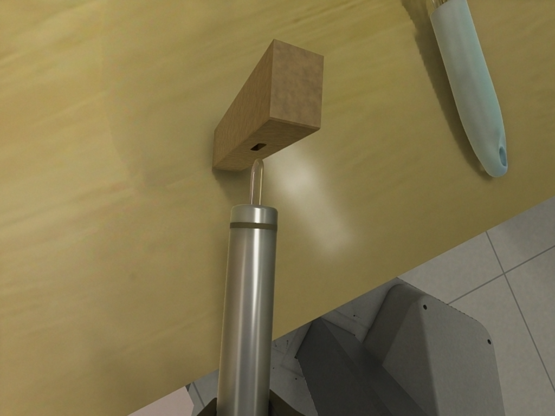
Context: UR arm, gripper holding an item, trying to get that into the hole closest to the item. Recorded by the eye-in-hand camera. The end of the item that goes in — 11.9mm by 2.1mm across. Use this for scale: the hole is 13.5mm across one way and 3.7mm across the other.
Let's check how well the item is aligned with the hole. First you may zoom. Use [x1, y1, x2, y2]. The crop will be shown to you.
[170, 110, 320, 260]
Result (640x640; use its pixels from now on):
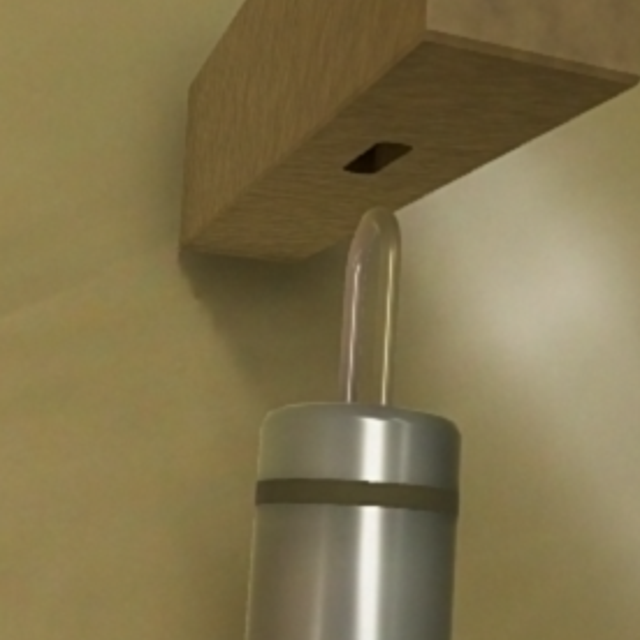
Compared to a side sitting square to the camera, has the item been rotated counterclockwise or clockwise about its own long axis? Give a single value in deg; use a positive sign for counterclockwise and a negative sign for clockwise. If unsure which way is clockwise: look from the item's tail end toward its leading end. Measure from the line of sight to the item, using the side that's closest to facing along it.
-20
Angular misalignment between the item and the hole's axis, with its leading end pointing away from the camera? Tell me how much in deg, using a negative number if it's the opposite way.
6
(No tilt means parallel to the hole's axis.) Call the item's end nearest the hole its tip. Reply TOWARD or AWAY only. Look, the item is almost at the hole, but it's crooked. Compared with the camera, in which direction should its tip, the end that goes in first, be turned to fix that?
TOWARD
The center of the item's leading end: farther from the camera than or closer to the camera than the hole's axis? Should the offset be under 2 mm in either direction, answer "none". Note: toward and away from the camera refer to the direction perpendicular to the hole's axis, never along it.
closer
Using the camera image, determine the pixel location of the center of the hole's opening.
(376, 158)
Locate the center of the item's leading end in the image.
(375, 209)
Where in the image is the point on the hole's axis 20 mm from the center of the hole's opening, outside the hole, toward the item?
(365, 353)
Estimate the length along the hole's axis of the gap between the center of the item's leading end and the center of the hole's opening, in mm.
6.2 mm
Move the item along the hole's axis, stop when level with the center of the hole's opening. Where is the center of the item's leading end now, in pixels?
(379, 147)
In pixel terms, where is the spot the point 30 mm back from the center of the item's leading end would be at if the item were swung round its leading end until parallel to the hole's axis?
(358, 514)
